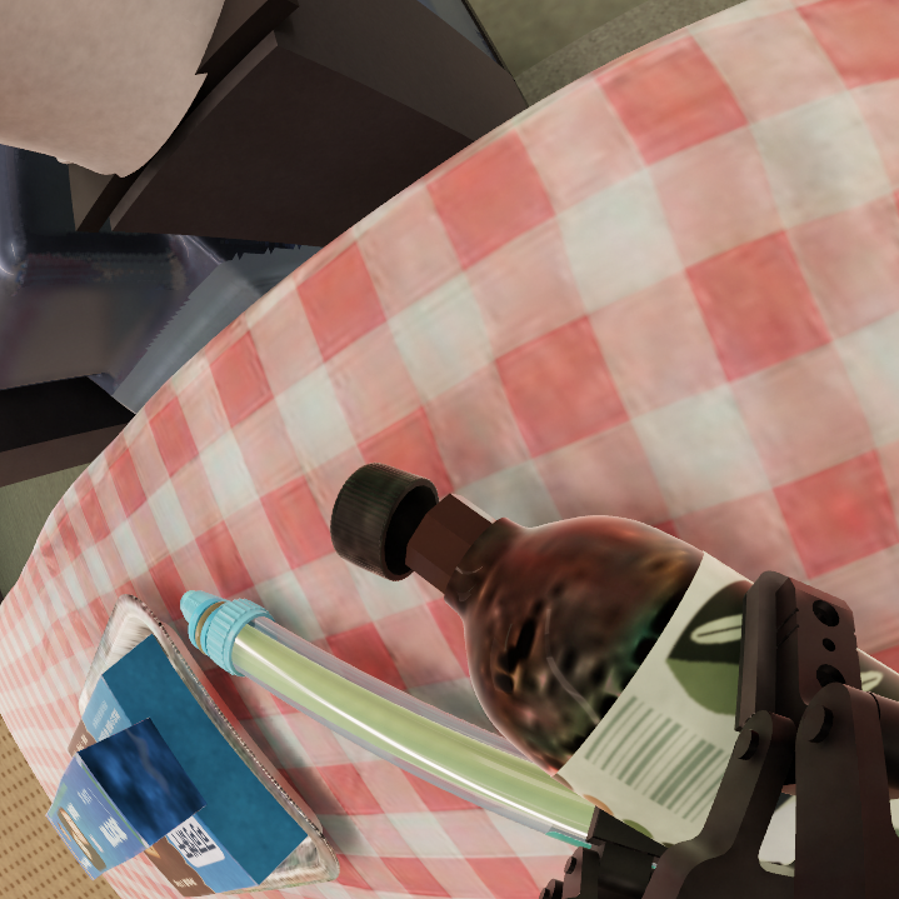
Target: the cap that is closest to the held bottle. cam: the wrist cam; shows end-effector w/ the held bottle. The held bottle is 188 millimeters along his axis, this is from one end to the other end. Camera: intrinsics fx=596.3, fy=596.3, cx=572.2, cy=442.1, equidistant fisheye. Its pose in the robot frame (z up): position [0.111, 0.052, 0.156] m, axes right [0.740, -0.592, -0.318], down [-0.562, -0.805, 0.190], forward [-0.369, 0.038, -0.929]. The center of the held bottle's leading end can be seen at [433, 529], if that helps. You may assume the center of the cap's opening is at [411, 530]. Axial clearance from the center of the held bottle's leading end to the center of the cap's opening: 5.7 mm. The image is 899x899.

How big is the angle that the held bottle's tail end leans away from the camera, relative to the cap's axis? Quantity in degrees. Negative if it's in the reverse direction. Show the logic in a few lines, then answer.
If it were straight, the held bottle would be seen about 64° from end-on
It's seen about 71° from end-on
Its tail end leans 71 - 64 = 7° away from the camera, so its leading end points towards the camera
Answer: 7

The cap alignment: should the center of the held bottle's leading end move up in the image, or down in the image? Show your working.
Leading end at [433, 529], cap at [411, 530]
Gap along the axis ≈ 5.7 mm
Pushed straight in, it lands at [415, 522]
Its miss has a component of 9.0 px up in the image
Scale that way ≈ 3.81 px/mm
Offset = 9.0 / 3.81 = 2.4 mm
Answer: Down

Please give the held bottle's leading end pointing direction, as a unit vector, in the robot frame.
[-0.40, 0.92, -0.04]

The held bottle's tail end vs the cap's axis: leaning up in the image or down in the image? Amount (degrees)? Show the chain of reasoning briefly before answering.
Leading end at [433, 529]
50 mm back along its center line: [595, 642]
If it were straight, that would be at [618, 591]
The difference has a component of 56.7 px down in the image
At about 4.16 px/mm, that's 56.7 / 4.16 = 13.6 mm
Its tail end leans asin(13.6 / 50) = 16° that way, so its leading end points up in the image
Answer: Down, 16 degrees

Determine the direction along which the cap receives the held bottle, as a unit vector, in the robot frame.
[-0.65, 0.76, 0.00]

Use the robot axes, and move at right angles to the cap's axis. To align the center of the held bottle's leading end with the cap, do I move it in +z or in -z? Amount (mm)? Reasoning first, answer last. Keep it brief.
Move down in the image ≈ 2.4 mm, along [-0.67, -0.57, 0.48]
Move away from the camera ≈ -0.3 mm, along [-0.36, -0.31, -0.88]
z: 2.4 × 0.48 + -0.3 × -0.88 = 1.4 mm
Answer: +z, 1.4 mm

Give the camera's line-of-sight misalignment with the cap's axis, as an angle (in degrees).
62 degrees

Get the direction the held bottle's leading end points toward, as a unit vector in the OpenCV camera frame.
[-0.82, -0.52, 0.22]
